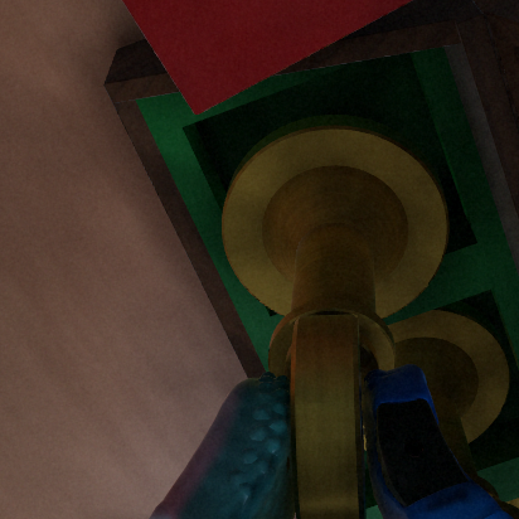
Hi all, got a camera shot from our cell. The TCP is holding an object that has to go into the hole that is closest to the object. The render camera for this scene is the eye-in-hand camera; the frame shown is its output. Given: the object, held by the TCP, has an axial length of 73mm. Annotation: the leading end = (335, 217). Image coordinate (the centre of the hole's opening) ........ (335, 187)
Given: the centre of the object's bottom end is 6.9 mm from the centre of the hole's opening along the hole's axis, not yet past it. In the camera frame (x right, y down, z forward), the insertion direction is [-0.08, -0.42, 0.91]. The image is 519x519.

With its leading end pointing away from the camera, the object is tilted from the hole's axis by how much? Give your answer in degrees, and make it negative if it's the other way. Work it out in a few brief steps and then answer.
If it were straight, the object would be seen about 27° from end-on
It's seen about 27° from end-on
Its back end leans 27 - 27 = 0°
Final answer: 0
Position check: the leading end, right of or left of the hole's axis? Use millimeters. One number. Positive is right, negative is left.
-1.0
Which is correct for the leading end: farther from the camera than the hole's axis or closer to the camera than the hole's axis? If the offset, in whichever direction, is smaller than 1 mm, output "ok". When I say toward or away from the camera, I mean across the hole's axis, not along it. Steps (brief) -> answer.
Leading end at (335, 217), hole at (335, 187)
Gap along the axis ≈ 6.9 mm
Pushed straight in, it lands at (332, 200)
Its miss has a component of 11.9 px farther from the camera
Scale that way ≈ 4.82 px/mm
Offset = 11.9 / 4.82 = 2.5 mm
Final answer: farther
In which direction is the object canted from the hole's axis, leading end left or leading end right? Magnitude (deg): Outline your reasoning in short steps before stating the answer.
Leading end at (335, 217)
50 mm back along its center line: (331, 383)
If it were straight, that would be at (365, 383)
The difference has a component of 33.6 px left
At about 7.36 px/mm, that's 33.6 / 7.36 = 4.6 mm
Its back end leans asin(4.6 / 50) = 5° that way, so its leading end points right
Final answer: 5° right
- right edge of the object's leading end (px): (445, 200)
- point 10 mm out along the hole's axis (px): (340, 211)
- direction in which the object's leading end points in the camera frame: [0.01, -0.41, 0.91]
